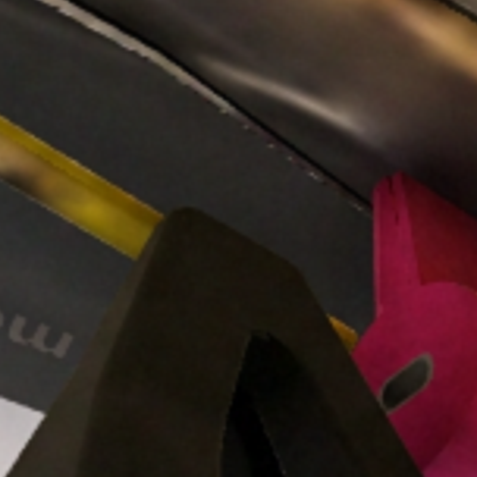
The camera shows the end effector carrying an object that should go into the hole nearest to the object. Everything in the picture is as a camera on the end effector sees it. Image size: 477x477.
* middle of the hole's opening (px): (405, 384)
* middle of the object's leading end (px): (341, 352)
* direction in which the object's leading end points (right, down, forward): [0.71, 0.53, 0.47]
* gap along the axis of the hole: 8 mm
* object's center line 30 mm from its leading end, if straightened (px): (86, 207)
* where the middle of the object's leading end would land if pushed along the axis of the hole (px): (403, 387)
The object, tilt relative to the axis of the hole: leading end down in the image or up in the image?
down
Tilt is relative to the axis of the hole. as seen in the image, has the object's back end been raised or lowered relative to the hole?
it's been raised.
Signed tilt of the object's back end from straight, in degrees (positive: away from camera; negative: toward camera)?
+2.7°
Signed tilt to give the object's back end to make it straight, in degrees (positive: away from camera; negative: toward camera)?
-2.7°
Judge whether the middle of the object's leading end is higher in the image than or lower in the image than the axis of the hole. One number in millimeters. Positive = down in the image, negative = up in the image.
0
